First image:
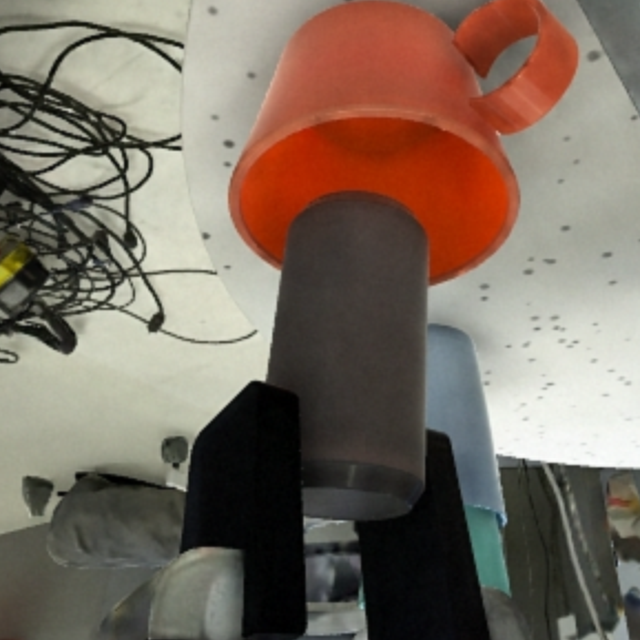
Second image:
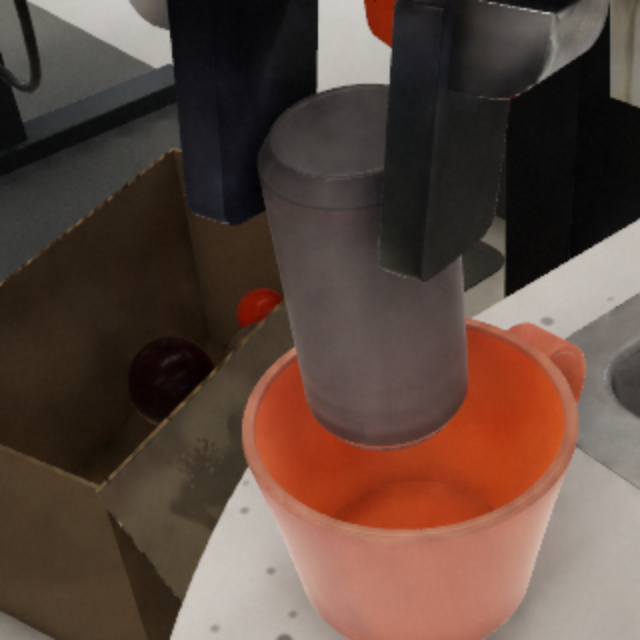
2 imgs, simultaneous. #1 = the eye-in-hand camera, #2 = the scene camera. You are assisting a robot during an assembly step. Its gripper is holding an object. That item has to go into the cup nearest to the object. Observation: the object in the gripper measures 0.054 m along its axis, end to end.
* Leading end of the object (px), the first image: [359, 226]
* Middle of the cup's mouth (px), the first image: [374, 217]
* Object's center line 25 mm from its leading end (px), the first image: [350, 340]
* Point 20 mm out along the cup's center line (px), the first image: [374, 301]
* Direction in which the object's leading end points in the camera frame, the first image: [0.04, -0.86, 0.52]
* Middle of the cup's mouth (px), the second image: [407, 412]
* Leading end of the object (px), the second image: [388, 400]
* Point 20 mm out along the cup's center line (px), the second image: [402, 320]
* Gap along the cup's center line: 2.8 mm
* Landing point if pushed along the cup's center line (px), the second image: [389, 411]
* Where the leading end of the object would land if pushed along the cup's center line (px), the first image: [359, 215]

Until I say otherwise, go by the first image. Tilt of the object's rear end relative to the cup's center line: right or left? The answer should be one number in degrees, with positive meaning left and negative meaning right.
3

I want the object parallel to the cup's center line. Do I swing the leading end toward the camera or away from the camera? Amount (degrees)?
4 degrees away

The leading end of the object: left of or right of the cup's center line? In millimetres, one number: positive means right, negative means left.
-3.1

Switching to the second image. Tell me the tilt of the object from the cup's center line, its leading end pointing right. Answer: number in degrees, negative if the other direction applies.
3

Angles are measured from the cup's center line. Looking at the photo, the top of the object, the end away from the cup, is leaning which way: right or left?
left

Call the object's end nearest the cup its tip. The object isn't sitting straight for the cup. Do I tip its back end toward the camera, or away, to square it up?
Away

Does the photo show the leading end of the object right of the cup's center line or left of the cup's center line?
Left

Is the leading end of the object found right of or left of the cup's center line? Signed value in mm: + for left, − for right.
3.1
